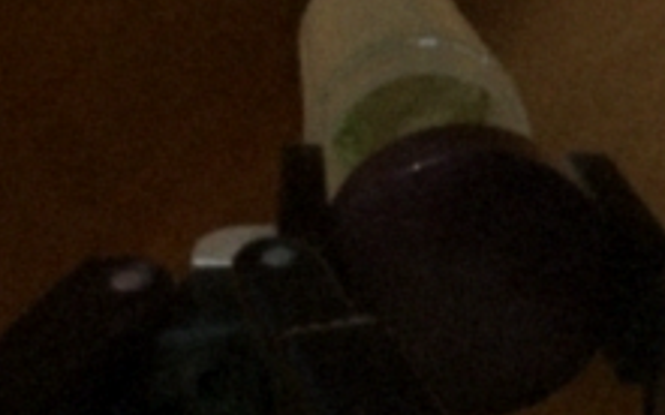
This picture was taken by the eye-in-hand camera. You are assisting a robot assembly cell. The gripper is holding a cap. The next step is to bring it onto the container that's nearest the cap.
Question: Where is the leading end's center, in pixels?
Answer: (457, 255)
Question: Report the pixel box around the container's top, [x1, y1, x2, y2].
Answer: [315, 61, 534, 266]
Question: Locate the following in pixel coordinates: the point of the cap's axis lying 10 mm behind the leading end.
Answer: (468, 287)
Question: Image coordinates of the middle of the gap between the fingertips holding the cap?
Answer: (438, 195)
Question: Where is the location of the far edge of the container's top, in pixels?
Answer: (458, 260)
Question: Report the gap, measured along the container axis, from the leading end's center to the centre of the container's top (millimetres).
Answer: 20 mm
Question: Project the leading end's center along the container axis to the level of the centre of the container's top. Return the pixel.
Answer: (438, 201)
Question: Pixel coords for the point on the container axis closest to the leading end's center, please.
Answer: (443, 217)
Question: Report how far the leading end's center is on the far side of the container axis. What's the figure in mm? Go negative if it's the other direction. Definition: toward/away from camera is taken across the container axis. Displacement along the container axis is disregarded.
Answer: 7
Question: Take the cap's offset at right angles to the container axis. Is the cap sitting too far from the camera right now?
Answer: Yes
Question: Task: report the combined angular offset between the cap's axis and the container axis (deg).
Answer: 0°
